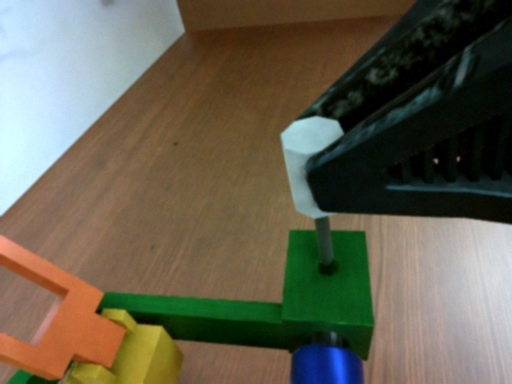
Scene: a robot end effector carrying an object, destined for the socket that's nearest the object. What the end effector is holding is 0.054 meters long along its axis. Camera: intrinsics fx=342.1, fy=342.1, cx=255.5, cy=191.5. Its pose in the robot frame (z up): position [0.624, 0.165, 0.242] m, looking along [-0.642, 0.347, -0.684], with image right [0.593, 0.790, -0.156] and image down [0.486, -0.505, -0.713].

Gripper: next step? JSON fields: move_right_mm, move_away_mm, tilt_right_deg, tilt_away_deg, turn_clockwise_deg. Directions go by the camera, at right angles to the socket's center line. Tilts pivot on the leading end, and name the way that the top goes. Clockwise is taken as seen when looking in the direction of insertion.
{"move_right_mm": -0.3, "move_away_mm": -0.1, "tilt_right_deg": 3, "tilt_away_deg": 0, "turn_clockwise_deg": 0}
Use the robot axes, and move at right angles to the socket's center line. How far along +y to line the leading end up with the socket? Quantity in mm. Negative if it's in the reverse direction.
0
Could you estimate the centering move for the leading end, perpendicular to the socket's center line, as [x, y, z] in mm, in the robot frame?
[-0.1, -0.3, 0.0]
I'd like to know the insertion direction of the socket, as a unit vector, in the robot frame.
[0.00, 0.00, -1.00]
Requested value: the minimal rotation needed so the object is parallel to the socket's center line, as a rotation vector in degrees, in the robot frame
[-2, 2, 0]
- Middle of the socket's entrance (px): [326, 265]
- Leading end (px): [327, 263]
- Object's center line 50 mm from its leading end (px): [313, 147]
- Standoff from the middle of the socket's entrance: 1 mm
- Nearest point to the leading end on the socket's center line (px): [326, 263]
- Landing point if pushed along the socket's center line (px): [327, 265]
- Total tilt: 3°
